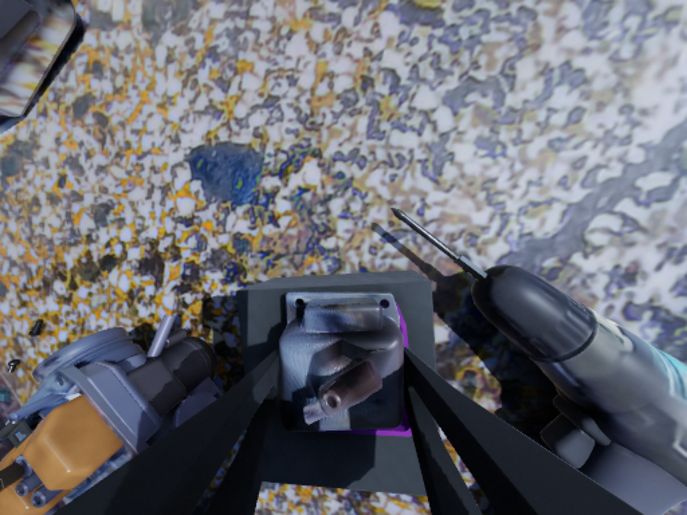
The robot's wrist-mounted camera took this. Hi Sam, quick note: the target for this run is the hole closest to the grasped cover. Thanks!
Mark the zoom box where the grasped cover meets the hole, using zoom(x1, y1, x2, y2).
zoom(210, 130, 540, 460)
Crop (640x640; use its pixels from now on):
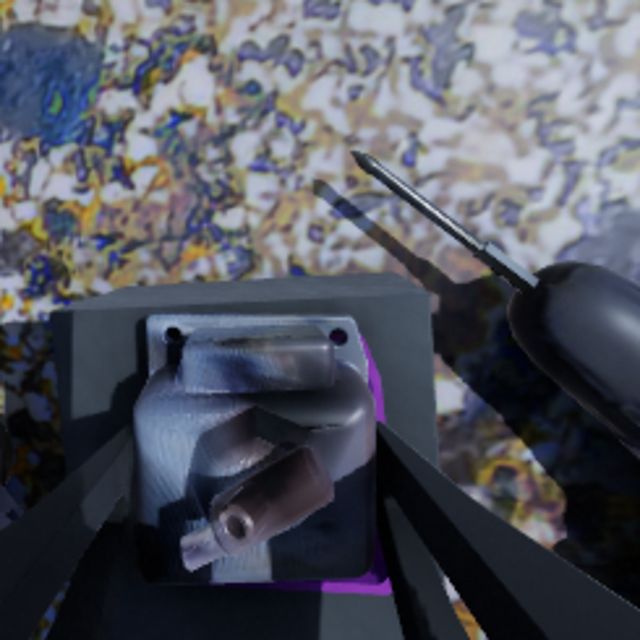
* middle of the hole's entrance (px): (275, 464)
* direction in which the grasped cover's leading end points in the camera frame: [-0.01, -0.05, 1.00]
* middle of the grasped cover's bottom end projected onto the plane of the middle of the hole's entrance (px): (261, 425)
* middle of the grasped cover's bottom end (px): (258, 435)
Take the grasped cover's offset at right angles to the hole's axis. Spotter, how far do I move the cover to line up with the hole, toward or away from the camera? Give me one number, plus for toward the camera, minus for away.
-10 mm
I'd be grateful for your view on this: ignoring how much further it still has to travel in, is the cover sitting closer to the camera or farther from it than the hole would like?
closer
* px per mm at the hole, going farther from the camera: 3.3
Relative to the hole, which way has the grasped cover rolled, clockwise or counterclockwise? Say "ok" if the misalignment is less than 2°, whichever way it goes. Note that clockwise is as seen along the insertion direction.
clockwise
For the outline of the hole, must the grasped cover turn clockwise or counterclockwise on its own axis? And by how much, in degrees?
5° counterclockwise
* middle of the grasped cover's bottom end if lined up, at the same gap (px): (273, 477)
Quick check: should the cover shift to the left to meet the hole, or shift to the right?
It should shift to the right.
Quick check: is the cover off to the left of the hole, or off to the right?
It's off to the left.
